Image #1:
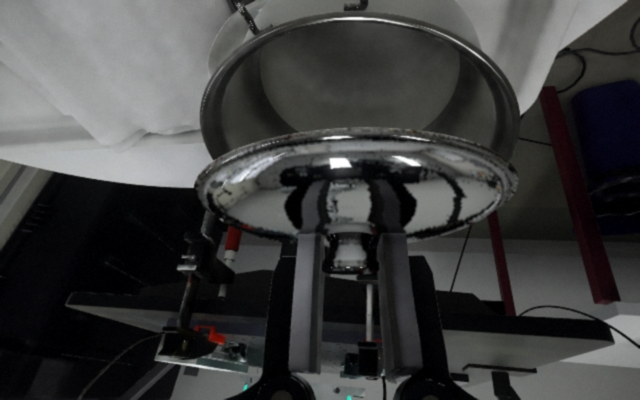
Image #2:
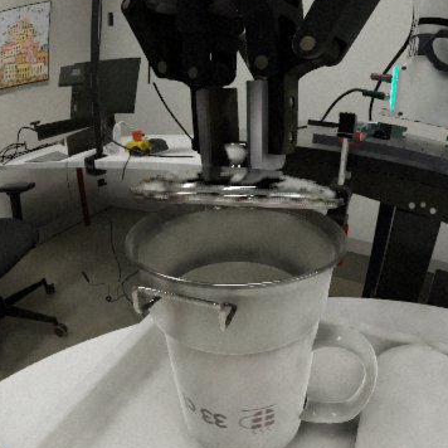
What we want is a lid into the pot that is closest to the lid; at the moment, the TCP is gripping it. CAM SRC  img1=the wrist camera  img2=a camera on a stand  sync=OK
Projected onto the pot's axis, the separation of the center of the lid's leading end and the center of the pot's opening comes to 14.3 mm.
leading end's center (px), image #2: (234, 197)
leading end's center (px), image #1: (351, 197)
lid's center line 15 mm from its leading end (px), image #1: (352, 243)
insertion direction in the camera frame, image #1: [0.11, -0.86, 0.51]
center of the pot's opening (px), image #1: (350, 161)
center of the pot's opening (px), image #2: (236, 227)
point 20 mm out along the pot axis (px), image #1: (347, 212)
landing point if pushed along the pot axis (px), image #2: (234, 227)

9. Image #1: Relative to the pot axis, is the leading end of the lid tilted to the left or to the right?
left

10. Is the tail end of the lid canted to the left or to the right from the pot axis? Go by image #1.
right
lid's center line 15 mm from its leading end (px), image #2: (237, 163)

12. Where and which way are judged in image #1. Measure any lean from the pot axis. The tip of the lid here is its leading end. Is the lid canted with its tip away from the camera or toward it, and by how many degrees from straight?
Tip toward the camera, 12°
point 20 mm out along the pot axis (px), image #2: (236, 185)
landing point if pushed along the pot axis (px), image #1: (353, 161)

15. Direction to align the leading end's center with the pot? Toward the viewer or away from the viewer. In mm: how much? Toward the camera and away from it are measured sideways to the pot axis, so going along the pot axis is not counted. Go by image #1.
0.2 mm away
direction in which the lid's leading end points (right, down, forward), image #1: [0.01, -0.95, 0.32]
